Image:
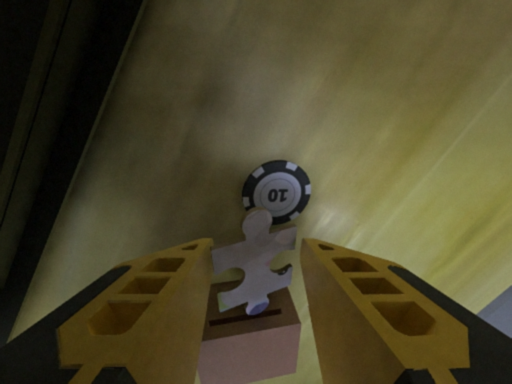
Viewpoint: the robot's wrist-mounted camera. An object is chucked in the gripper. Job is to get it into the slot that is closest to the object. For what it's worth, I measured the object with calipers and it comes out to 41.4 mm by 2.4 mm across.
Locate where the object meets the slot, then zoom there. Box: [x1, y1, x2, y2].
[190, 160, 370, 340]
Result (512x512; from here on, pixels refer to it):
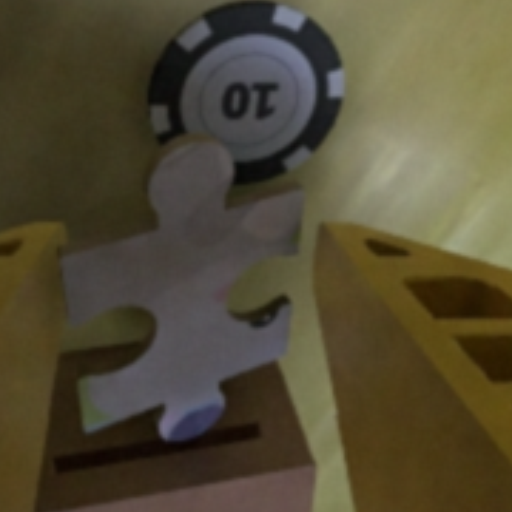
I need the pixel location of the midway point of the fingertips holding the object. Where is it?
x=189, y=246
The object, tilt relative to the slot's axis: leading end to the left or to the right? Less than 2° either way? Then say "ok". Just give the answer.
ok
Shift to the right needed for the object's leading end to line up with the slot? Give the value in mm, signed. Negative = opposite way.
-6.4
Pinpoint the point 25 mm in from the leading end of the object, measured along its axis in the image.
x=189, y=348
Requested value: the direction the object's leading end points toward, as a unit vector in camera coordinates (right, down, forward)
[0.00, 0.88, 0.47]
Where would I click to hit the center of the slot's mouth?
x=159, y=447
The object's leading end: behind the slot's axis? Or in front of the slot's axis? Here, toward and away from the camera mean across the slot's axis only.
behind
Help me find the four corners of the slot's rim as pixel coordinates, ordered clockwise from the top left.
x=52, y=457, x=258, y=422, x=263, y=437, x=51, y=474
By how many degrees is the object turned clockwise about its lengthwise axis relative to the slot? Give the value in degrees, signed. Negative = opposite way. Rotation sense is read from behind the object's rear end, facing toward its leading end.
-13
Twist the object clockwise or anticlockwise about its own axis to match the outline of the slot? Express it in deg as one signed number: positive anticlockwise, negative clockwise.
-13
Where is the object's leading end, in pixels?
x=190, y=431
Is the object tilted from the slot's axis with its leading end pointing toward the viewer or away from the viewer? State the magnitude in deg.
3° away
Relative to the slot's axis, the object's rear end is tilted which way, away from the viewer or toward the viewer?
toward
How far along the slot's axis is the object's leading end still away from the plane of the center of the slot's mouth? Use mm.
2.4 mm
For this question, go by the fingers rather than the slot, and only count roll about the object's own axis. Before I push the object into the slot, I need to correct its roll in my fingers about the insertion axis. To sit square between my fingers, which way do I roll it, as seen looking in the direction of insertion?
Clockwise
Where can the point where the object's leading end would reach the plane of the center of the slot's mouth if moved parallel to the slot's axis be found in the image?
x=190, y=439
